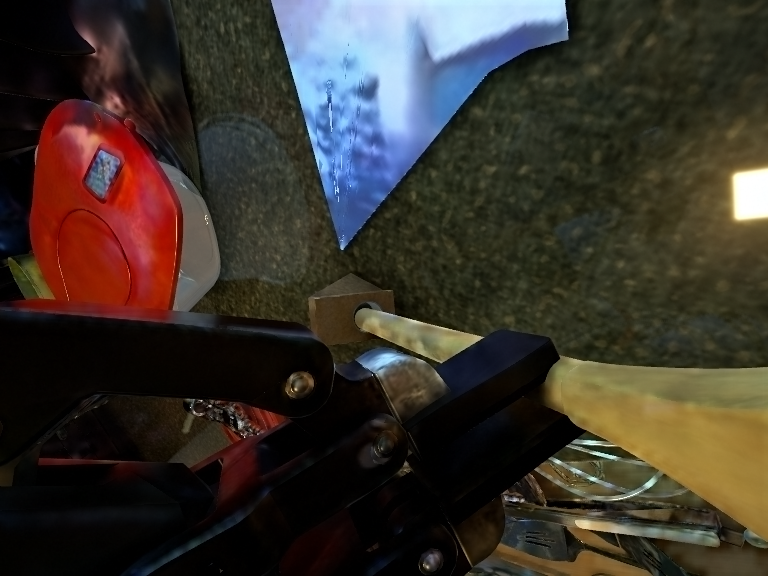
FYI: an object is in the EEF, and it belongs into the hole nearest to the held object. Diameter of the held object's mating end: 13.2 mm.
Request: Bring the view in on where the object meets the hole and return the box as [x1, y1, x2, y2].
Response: [310, 270, 410, 370]
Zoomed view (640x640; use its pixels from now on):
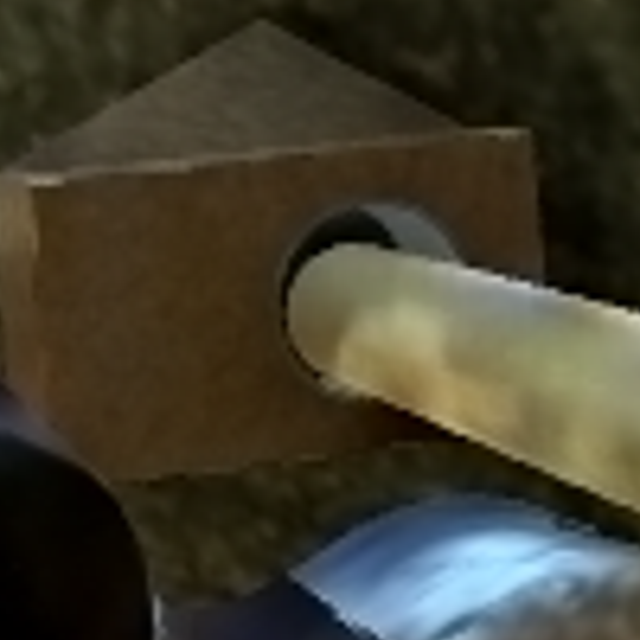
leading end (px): (349, 311)
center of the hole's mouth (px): (374, 301)
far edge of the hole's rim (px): (464, 323)
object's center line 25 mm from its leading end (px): (421, 332)
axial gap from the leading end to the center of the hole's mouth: 1.8 mm
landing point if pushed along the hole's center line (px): (344, 309)
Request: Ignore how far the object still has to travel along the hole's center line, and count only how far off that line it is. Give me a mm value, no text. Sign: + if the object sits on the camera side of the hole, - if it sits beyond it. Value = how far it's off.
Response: 2.7
